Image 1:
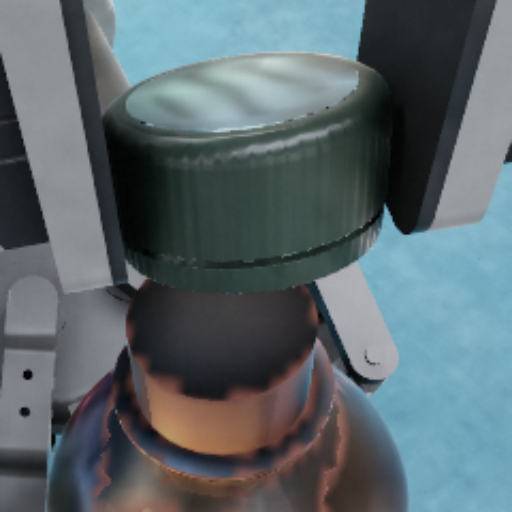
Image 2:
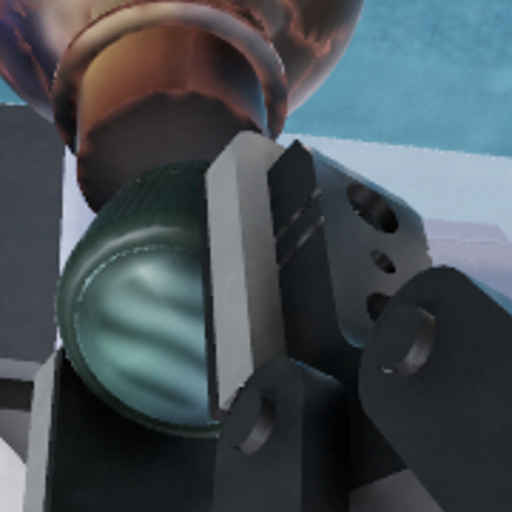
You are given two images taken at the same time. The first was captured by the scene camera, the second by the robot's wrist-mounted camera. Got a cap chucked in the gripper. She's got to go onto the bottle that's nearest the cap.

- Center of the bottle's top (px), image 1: (220, 320)
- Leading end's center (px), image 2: (211, 268)
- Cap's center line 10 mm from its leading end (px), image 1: (242, 143)
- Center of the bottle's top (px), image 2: (174, 171)
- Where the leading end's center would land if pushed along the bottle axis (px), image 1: (244, 333)
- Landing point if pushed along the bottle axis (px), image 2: (204, 167)
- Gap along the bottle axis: 19 mm
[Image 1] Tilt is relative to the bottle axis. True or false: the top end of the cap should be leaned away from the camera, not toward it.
False
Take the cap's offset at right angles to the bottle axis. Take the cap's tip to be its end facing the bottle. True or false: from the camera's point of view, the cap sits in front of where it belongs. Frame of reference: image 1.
True
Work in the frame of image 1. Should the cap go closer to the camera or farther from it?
Farther
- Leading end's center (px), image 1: (246, 230)
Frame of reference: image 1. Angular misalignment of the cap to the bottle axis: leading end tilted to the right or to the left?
Right
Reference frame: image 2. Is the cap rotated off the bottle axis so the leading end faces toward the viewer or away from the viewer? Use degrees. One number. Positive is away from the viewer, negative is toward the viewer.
13
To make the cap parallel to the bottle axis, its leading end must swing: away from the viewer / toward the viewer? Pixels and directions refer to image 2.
Toward
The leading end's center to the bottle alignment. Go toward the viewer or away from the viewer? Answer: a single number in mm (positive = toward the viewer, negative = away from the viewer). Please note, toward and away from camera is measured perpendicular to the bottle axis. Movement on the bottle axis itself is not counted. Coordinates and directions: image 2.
0
